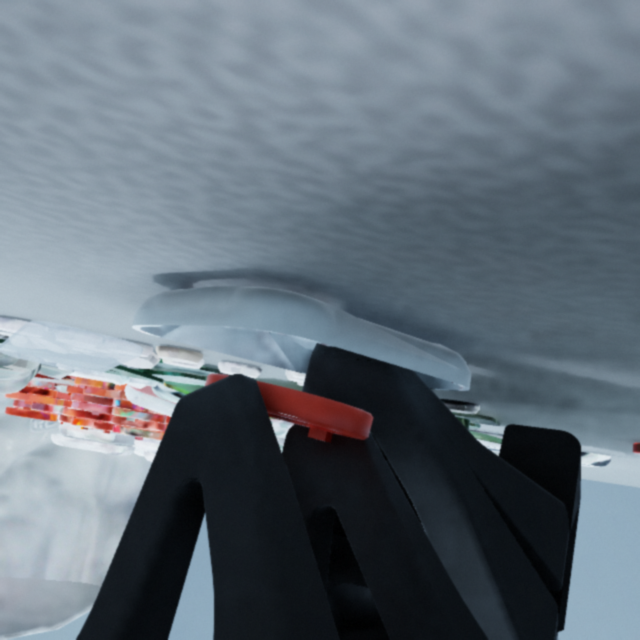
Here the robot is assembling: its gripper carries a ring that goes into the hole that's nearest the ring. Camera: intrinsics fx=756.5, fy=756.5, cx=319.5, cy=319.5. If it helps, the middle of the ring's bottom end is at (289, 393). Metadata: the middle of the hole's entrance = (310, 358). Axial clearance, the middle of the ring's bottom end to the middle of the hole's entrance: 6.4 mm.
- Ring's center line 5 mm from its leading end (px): (280, 424)
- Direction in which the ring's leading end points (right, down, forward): [0.26, -0.95, 0.16]
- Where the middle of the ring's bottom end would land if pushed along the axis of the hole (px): (295, 353)
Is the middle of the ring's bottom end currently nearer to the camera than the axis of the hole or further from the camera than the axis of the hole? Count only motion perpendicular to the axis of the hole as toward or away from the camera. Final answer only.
Nearer
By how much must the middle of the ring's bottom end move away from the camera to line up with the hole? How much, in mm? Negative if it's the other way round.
3.9
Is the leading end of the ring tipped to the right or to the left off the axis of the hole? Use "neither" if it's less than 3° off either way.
Right
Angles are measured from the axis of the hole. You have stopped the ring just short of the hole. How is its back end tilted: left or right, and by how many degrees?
Left, 6°
